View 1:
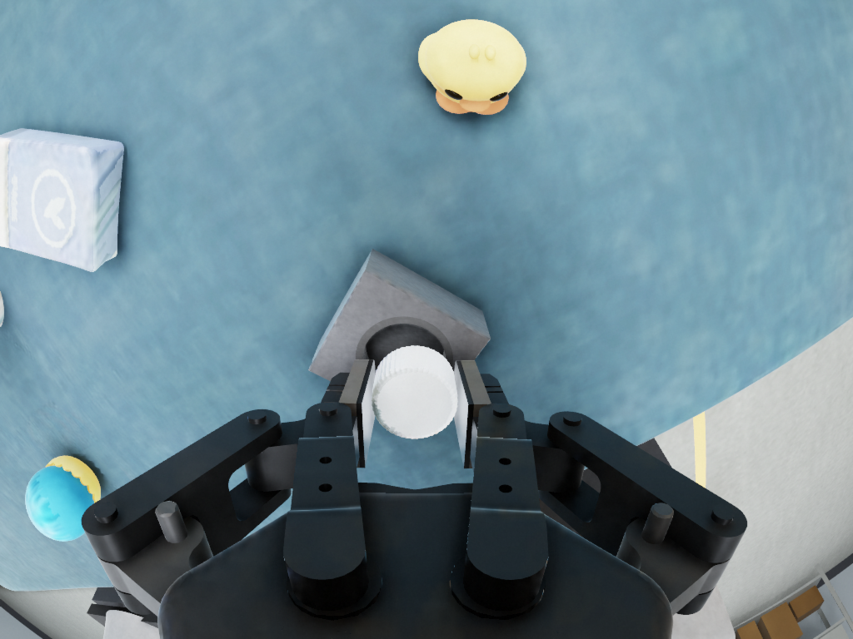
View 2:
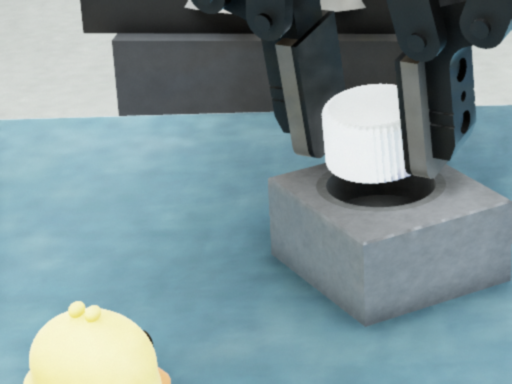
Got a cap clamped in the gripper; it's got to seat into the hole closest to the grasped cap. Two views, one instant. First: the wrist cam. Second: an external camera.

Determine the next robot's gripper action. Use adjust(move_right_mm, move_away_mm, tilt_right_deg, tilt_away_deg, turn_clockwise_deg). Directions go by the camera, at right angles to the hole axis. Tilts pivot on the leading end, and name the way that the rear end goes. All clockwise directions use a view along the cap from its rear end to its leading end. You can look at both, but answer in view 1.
adjust(-4.2, -6.2, 0, 7, 0)
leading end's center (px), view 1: (414, 382)
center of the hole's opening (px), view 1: (404, 360)
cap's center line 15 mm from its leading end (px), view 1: (414, 402)
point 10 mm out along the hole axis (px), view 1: (403, 375)
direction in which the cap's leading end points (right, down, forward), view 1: [-0.02, -0.33, 0.94]
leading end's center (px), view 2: (378, 158)
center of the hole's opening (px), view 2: (380, 184)
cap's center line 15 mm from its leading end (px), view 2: (374, 111)
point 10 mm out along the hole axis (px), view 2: (380, 151)
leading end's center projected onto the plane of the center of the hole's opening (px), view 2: (378, 173)
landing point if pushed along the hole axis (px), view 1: (414, 375)
